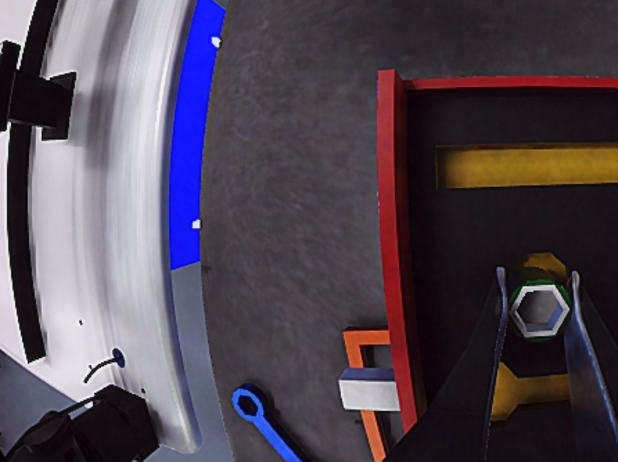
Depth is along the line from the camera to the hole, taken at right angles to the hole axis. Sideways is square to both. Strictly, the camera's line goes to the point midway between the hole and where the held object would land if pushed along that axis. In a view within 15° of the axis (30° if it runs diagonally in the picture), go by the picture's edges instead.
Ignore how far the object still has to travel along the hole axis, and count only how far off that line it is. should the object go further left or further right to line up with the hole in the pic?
further right
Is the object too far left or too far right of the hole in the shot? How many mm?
Left, 4.6 mm
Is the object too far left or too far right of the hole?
left
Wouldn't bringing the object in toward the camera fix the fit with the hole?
Yes
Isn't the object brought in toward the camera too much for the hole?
No
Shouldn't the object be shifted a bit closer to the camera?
Yes
